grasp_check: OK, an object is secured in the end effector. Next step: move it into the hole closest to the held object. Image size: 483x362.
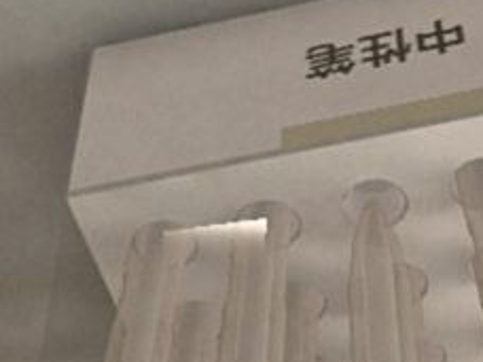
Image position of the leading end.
(372,197)
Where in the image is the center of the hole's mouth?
(374,205)
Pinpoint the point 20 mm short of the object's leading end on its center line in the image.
(378,288)
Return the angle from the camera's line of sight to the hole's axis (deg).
40°
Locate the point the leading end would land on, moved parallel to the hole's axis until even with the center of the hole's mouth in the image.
(372,192)
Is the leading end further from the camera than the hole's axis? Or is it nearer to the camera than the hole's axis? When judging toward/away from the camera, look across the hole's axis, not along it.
nearer
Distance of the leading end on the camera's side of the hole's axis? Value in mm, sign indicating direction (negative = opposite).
+2.7
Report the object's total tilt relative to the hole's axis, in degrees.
1°
